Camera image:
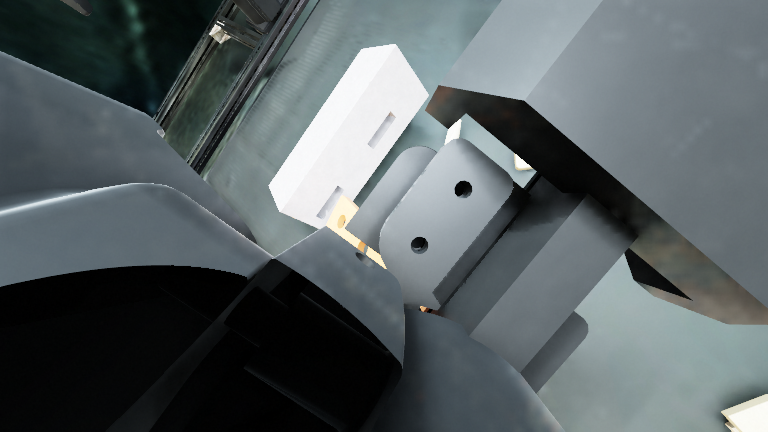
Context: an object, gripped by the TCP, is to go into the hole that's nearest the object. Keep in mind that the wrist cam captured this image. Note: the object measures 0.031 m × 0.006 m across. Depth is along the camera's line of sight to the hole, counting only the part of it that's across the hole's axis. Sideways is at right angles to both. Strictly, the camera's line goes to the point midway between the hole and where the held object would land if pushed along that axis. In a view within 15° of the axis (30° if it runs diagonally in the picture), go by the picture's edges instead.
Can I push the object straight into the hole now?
Not yet. Roll the object 8° clockwise, as seen from its tail end. Then push it straight in.
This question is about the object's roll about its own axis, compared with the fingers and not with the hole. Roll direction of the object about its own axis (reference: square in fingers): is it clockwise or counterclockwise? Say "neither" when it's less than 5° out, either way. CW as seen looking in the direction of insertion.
Counterclockwise
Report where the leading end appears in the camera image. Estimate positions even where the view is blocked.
[336, 211]
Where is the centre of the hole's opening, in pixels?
[330, 203]
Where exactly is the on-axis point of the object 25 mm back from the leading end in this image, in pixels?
[348, 226]
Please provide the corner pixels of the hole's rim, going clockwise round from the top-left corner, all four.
[337, 185], [344, 189], [323, 219], [315, 216]
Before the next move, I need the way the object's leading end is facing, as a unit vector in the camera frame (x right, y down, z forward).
[-0.50, -0.46, 0.73]
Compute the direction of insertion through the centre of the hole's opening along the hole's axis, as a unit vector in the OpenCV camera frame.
[-0.51, -0.46, 0.73]
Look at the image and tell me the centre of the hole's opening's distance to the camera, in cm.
20.7 cm
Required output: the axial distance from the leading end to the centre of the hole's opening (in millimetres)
15.0
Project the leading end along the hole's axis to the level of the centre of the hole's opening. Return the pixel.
[330, 203]
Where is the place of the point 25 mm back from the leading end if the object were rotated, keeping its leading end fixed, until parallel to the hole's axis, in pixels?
[348, 225]
